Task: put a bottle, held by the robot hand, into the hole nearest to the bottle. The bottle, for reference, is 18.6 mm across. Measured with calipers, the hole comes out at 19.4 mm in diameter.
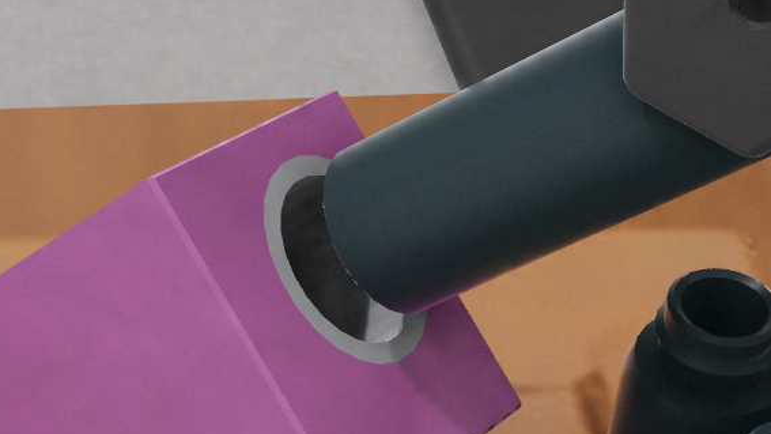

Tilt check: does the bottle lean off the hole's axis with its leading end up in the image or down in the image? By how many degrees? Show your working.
Leading end at (378, 232)
30 mm back along its center line: (606, 124)
If it were straight, that would be at (594, 103)
The difference has a component of 24.4 px down in the image
At about 10.19 px/mm, that's 24.4 / 10.19 = 2.4 mm
Its back end leans asin(2.4 / 30) = 5° that way, so its leading end points up in the image
So: up, 5°
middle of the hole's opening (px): (347, 258)
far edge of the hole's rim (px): (392, 231)
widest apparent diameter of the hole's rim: 184 px
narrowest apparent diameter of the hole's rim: 106 px
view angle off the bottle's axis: 56°
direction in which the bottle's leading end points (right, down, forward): [-0.76, 0.35, 0.55]
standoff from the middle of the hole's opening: 5.1 mm
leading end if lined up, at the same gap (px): (381, 237)
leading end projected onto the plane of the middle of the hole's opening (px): (344, 252)
